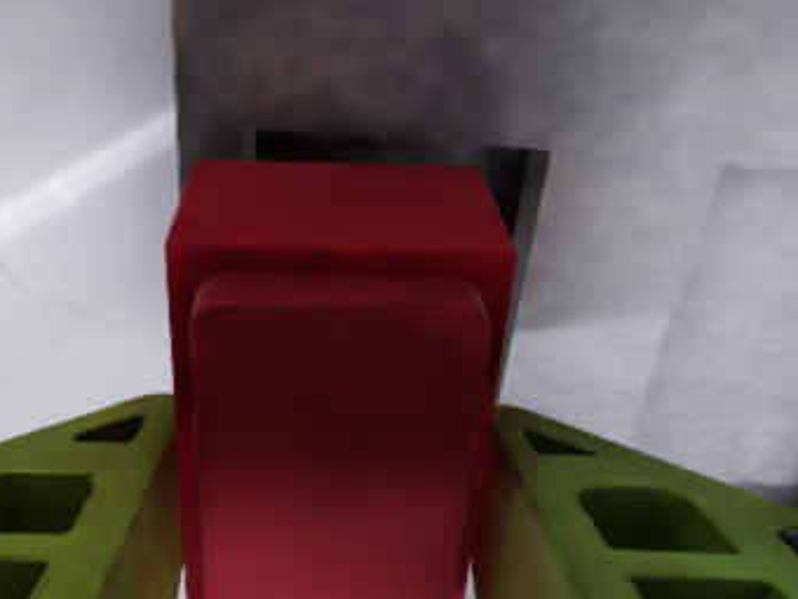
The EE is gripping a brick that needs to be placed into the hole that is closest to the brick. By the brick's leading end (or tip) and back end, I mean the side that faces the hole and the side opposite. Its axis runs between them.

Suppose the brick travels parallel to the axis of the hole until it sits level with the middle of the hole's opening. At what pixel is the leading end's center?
(331, 344)
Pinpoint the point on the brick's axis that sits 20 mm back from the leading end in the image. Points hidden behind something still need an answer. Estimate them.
(329, 516)
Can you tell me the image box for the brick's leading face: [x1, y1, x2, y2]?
[192, 158, 479, 570]
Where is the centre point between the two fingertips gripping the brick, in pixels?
(328, 422)
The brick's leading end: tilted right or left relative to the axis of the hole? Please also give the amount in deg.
left, 4 deg
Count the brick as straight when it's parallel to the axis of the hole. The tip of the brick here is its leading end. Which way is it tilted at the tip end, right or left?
left
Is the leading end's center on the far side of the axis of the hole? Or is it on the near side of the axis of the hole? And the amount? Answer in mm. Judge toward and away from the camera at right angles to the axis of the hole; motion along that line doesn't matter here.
near side, 2.3 mm
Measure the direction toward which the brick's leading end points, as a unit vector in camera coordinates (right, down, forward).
[0.00, -0.43, 0.90]
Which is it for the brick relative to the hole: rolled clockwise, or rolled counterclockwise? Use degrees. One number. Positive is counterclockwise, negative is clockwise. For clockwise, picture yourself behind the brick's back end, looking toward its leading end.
1
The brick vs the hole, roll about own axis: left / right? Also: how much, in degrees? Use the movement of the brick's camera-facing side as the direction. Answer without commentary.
left, 1 deg
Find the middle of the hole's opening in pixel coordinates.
(373, 360)
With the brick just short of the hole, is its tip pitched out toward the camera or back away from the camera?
Back away from the camera
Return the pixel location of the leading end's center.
(327, 391)
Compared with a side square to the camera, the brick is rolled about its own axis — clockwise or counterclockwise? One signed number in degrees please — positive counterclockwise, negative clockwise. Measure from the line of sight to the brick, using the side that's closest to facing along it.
-3
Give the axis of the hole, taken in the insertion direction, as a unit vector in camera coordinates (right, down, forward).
[0.08, -0.49, 0.87]
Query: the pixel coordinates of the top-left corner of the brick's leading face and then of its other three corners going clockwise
(192, 158), (479, 165), (429, 570), (209, 565)
